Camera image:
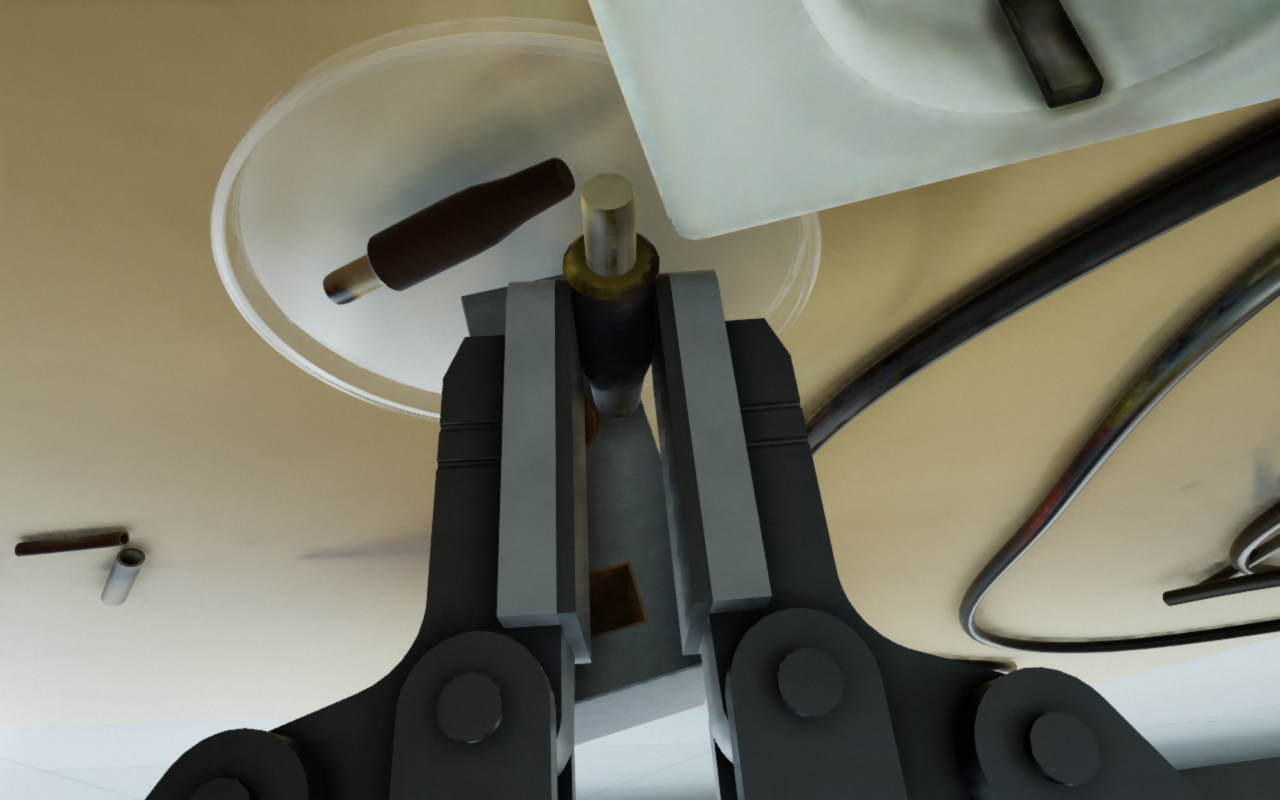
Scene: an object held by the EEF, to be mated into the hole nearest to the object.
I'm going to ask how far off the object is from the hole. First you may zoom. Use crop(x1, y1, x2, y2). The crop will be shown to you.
crop(430, 180, 830, 580)
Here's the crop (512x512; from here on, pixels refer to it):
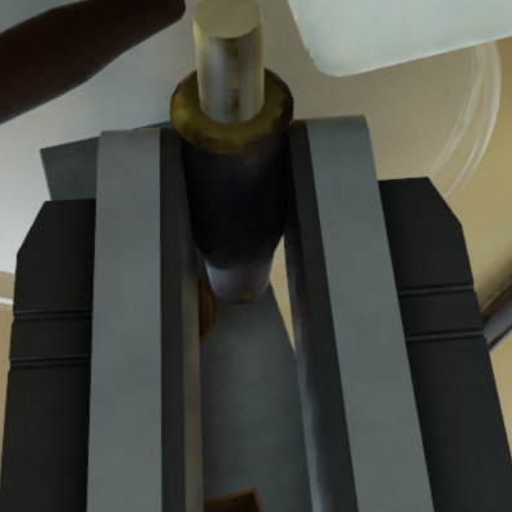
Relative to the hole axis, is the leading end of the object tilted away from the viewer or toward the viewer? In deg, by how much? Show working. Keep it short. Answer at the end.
If it were straight, the object would be seen about 30° from end-on
It's seen about 32° from end-on
Its tail end leans 32 - 30 = 2° away from the viewer, so its leading end points toward the viewer
So: Toward, 2°
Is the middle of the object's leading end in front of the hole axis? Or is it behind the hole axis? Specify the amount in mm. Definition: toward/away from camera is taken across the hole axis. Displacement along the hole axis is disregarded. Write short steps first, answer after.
Leading end at (239, 282), hole at (164, 311)
Gap along the axis ≈ 8.7 mm
Pushed straight in, it lands at (240, 320)
Its miss has a component of 14.8 px toward the viewer
Scale that way ≈ 7.69 px/mm
Offset = 14.8 / 7.69 = 1.9 mm
So: In front, 1.9 mm
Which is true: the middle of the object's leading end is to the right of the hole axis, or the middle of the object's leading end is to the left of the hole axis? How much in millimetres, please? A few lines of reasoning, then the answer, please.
Leading end at (239, 282), hole at (164, 311)
Gap along the axis ≈ 8.7 mm
Pushed straight in, it lands at (240, 320)
Its miss has a component of 74.8 px to the right
Scale that way ≈ 8.74 px/mm
Offset = 74.8 / 8.74 = 8.6 mm
So: Right, 8.6 mm
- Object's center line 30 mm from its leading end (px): (231, 88)
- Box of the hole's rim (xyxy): [116, 270, 211, 354]
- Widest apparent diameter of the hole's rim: 96 px
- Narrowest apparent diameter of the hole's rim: 83 px
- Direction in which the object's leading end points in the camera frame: [0.00, 0.53, 0.85]
